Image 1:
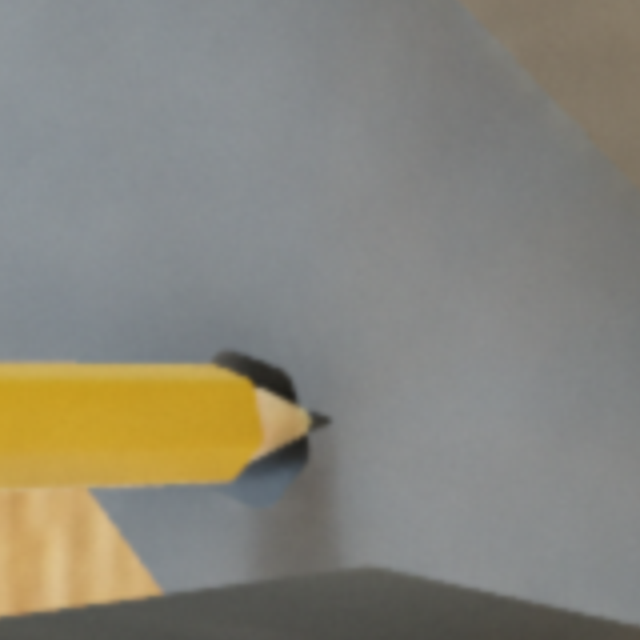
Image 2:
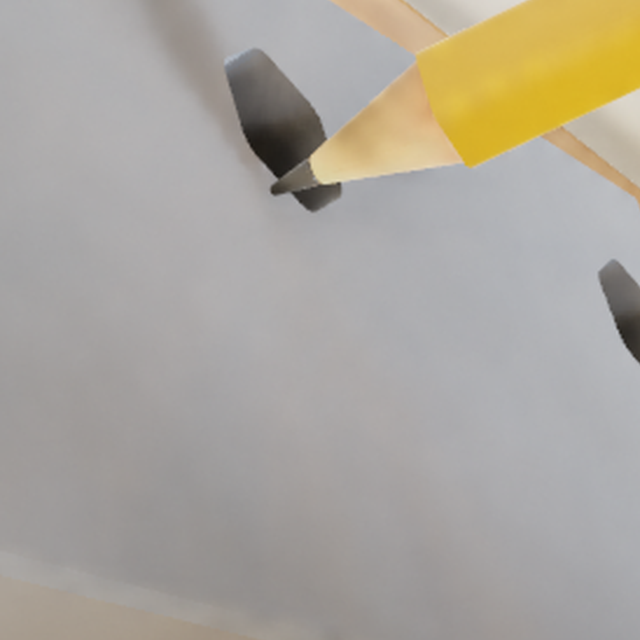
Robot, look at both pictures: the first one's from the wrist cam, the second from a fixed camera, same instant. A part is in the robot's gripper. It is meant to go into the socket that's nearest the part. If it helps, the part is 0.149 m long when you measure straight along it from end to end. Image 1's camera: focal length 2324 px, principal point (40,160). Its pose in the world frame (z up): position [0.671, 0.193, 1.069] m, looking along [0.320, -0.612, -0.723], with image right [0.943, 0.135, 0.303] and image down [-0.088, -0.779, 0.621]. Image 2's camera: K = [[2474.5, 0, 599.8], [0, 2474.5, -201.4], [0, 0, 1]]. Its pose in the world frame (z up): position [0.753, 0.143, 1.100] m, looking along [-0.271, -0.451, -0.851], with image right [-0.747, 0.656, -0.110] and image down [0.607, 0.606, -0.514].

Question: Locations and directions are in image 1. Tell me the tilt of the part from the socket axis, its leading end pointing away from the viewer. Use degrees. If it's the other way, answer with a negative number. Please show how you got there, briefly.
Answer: If it were straight, the part would be seen about 37° from end-on
It's seen about 39° from end-on
Its back end leans 39 - 37 = 2° away from the viewer, so its leading end points toward the viewer
Final answer: -2
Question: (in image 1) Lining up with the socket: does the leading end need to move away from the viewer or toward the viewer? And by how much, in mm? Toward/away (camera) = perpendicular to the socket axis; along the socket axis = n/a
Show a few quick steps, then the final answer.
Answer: Image 1: leading end at (328,420), socket at (244,429)
Image 2: leading end at (271,191), socket at (284,128)
Let g be the gap along the axis, d the offset away from image 1's camera, and s the offset downward in image 1
s ≈ 0.5 mm
In image 1 it looks -6.0 mm out along the axis: 0.62 g + 0.78 d = -6.0
In image 2 it looks -2.5 mm out along the axis: 0.93 g + 0.34 d - 0.16 s = -2.5
Solving: g = 0.3 mm, d = -7.9 mm
Final answer: 7.9 mm away
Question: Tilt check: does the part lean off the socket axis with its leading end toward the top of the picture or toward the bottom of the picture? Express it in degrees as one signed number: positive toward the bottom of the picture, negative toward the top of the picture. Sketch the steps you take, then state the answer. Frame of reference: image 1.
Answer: Leading end at (328,420)
30 mm back along its center line: (27,426)
If it were straight, that would be at (44,476)
The difference has a component of 52.0 px toward the top of the picture
At about 16.14 px/mm, that's 52.0 / 16.14 = 3.2 mm
Its back end leans asin(3.2 / 30) = 6° that way, so its leading end points toward the bottom of the picture
Final answer: 6
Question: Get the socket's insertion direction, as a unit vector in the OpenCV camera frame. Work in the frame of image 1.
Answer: [0.68, -0.03, 0.73]
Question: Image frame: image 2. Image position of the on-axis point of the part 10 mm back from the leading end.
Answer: (421,120)
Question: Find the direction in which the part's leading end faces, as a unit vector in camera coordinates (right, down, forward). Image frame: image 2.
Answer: [-0.89, 0.44, 0.14]
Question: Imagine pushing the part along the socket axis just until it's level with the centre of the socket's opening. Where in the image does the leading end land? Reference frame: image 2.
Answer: (267,194)
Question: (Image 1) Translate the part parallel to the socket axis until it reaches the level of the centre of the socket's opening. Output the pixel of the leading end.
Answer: (330,420)
